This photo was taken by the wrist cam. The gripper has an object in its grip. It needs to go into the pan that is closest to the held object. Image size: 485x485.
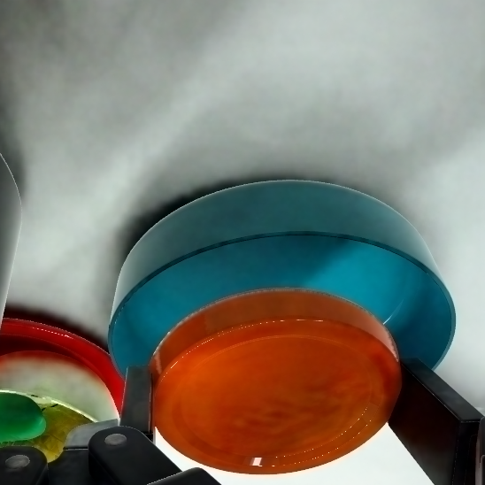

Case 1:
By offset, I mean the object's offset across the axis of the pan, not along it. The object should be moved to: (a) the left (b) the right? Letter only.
b
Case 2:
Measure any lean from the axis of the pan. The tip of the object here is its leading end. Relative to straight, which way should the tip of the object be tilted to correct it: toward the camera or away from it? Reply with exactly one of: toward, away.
toward
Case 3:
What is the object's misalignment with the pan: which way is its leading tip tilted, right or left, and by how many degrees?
Left, 5 degrees
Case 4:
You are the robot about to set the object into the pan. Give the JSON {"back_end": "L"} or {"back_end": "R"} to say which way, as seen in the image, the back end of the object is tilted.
{"back_end": "R"}
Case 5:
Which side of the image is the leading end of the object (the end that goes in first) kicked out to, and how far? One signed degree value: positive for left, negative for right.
5°
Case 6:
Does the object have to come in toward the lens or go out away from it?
out
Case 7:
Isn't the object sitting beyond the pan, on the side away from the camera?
No
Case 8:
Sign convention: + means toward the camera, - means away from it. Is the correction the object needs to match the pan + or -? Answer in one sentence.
The correction is -.
